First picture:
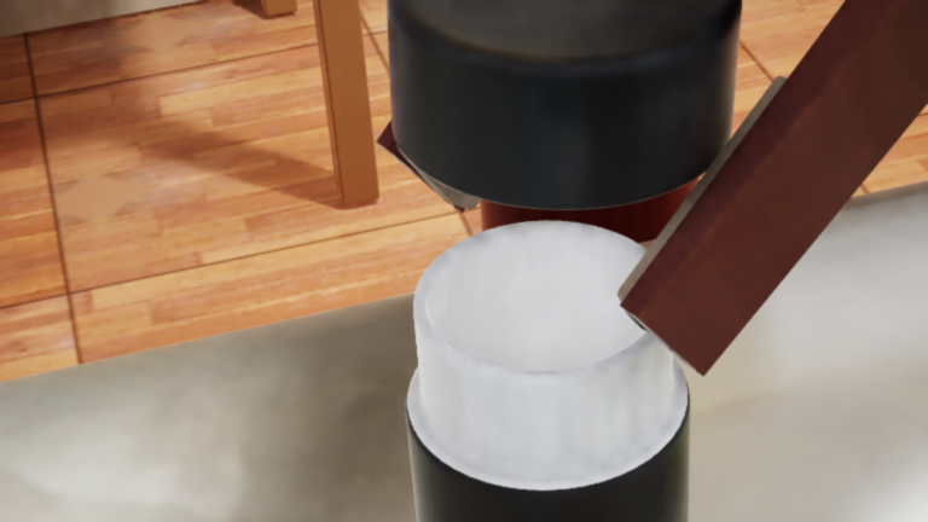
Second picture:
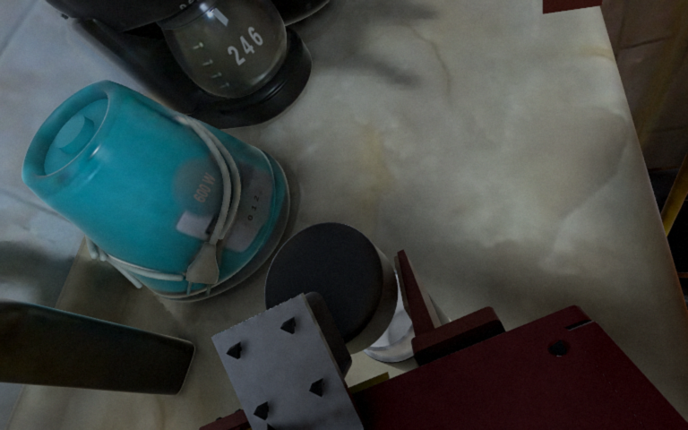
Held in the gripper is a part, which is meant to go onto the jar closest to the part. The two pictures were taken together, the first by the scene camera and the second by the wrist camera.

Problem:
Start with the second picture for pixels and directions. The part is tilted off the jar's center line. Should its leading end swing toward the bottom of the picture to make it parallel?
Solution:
Yes

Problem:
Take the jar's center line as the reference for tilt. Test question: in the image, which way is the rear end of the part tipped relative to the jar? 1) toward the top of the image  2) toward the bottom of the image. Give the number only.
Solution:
2

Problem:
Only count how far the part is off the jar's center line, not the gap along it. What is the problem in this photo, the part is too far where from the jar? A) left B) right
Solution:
A

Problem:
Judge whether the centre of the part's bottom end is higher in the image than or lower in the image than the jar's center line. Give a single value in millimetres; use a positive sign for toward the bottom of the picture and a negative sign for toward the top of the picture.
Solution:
+2.4

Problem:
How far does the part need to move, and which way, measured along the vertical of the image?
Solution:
2.4 mm toward the top

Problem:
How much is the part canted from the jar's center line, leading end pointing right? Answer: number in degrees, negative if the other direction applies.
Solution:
-1
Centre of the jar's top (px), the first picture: (542, 293)
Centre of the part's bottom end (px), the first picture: (561, 120)
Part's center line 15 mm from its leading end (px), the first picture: (562, 29)
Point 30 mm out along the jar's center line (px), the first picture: (535, 135)
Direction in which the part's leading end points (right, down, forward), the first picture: [0.01, 0.83, 0.56]
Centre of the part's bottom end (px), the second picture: (341, 294)
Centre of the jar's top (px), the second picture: (377, 307)
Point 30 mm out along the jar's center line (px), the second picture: (354, 290)
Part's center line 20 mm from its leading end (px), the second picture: (321, 283)
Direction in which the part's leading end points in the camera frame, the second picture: [0.39, 0.38, 0.84]
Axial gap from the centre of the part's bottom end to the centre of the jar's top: 34.3 mm
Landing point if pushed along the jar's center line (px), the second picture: (369, 312)
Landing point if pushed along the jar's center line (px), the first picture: (567, 304)

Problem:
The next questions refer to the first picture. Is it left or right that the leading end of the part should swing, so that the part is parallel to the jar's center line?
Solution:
Right

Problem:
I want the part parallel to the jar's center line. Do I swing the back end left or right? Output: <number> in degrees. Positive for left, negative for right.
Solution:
+3
